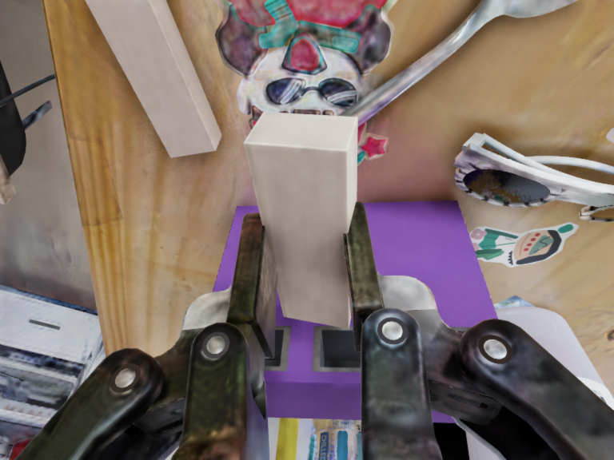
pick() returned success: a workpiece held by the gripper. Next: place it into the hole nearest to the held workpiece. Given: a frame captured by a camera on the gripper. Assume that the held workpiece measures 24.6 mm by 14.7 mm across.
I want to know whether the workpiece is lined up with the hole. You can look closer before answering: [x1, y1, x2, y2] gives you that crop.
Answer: [160, 60, 540, 440]
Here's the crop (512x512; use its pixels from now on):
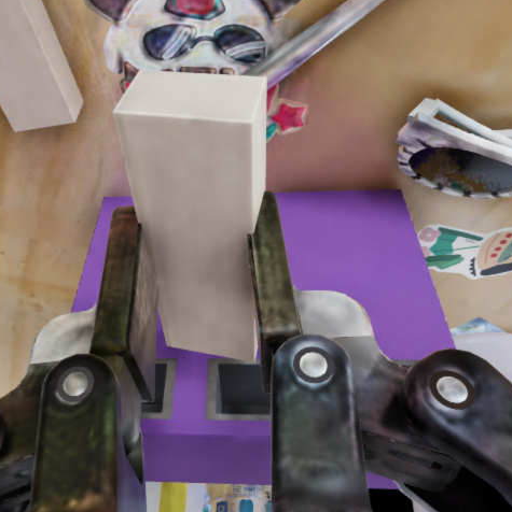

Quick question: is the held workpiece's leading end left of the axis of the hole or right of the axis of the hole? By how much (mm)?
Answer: left, 12 mm

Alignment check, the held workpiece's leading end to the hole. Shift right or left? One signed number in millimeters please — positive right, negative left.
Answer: +12

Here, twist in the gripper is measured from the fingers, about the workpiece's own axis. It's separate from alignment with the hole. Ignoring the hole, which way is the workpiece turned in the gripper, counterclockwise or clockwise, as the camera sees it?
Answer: It's turned clockwise in the gripper.

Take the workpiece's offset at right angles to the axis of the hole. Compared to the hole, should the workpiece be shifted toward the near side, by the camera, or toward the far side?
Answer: Toward the near side, 3 mm.

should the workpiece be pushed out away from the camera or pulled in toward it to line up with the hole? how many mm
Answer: pulled in toward the camera, 3 mm

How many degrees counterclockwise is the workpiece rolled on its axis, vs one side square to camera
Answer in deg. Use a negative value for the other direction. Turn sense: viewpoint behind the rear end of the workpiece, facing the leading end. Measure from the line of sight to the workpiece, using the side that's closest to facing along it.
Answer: -18.3

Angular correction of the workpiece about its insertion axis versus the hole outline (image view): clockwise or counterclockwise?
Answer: counterclockwise

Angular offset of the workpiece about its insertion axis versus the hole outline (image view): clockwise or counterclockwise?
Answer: clockwise

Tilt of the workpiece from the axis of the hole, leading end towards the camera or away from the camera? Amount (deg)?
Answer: away, 1.0°

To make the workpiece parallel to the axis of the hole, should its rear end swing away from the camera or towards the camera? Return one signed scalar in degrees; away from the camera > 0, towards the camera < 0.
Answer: +1.0

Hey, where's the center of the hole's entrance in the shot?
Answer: (259, 388)

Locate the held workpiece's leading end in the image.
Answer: (215, 331)

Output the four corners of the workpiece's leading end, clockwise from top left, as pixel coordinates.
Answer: (180, 303), (264, 317), (254, 363), (166, 346)

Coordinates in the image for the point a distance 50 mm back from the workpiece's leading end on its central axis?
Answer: (202, 198)

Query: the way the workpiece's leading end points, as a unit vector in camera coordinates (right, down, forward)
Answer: [0.08, 0.70, 0.71]

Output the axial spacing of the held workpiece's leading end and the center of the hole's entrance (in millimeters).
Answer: 26 mm

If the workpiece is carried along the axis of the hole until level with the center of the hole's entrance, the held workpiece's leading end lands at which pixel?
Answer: (220, 379)

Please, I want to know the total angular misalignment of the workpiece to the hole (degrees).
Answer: 1.0°
